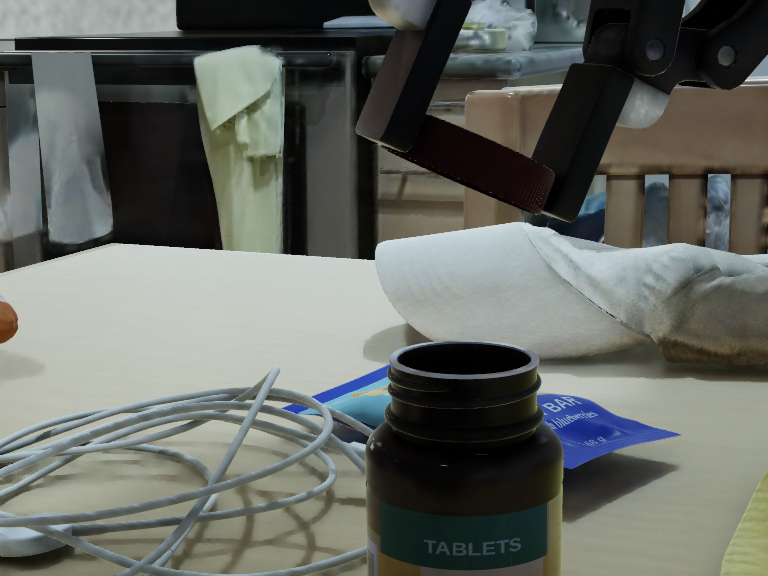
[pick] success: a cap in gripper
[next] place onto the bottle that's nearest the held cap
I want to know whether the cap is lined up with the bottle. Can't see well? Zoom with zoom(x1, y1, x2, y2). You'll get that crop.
zoom(358, 30, 768, 440)
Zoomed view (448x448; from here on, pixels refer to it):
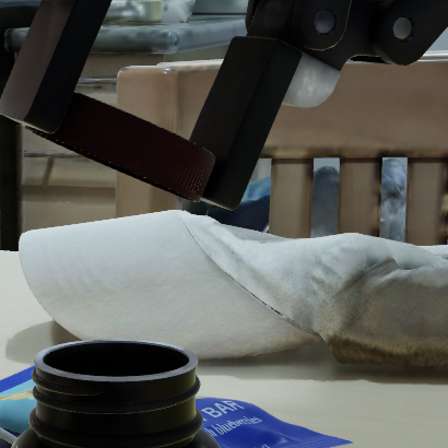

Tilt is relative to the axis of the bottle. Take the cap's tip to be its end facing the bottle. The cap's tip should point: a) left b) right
b

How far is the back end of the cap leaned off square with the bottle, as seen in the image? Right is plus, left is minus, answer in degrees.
23°

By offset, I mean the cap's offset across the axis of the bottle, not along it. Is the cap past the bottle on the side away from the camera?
Yes

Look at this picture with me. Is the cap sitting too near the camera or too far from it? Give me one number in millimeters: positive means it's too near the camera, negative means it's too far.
-12.3 mm

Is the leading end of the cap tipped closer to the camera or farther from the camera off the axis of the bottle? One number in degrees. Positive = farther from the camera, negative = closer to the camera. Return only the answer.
-9

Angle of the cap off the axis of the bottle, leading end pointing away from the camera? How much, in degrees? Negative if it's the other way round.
-9

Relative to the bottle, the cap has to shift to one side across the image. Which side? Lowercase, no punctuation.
right

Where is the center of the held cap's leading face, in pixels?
(111, 165)

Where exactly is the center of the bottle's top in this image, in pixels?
(115, 357)

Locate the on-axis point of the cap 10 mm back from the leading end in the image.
(129, 123)

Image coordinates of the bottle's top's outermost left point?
(33, 357)

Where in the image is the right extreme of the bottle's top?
(199, 358)

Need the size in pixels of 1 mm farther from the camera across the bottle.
1.1

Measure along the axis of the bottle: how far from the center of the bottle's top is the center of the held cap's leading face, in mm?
39.9 mm

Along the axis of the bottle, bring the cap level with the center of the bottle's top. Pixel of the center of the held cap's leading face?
(111, 344)

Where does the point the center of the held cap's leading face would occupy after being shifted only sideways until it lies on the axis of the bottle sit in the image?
(115, 172)
